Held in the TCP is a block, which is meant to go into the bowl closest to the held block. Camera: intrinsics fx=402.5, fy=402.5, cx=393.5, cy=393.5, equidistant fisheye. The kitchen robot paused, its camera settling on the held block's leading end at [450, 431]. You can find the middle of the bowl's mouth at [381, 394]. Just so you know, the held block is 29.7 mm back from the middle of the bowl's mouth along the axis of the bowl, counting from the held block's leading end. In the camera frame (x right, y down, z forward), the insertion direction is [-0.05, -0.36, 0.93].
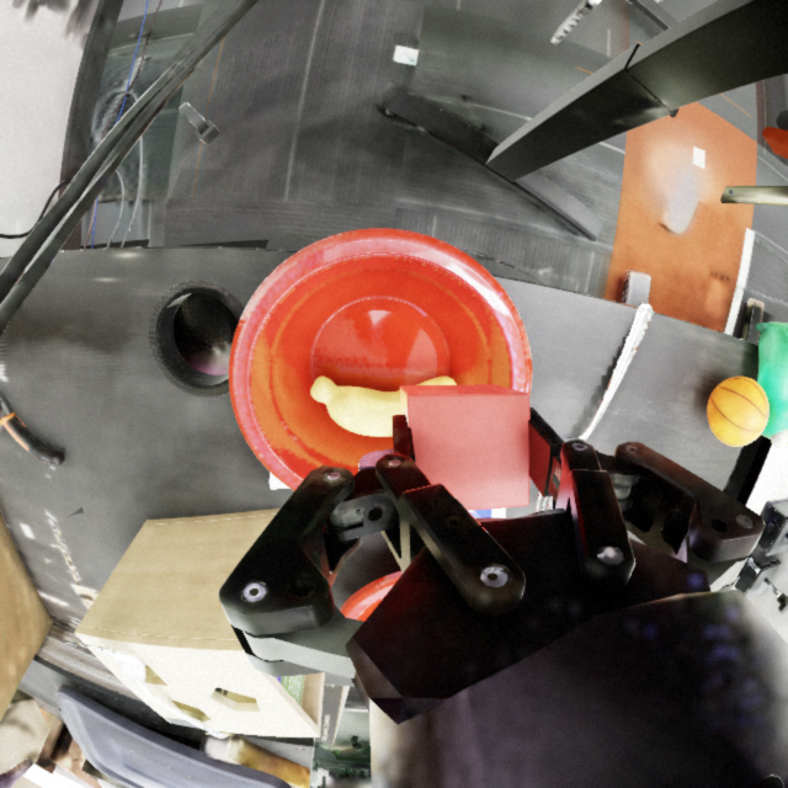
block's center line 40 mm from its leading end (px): [467, 451]
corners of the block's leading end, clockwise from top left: [400, 385], [499, 384], [496, 473], [401, 477]
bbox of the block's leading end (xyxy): [400, 384, 499, 477]
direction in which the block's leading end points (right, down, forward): [-0.03, -0.11, 0.99]
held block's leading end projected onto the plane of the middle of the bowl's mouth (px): [441, 408]

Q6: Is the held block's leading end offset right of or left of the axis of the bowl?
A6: right

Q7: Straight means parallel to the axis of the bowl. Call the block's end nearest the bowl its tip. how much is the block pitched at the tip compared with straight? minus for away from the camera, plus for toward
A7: -15°

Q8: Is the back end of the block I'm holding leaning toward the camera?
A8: Yes.

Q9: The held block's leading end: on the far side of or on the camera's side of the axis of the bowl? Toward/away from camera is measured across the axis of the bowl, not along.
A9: far side
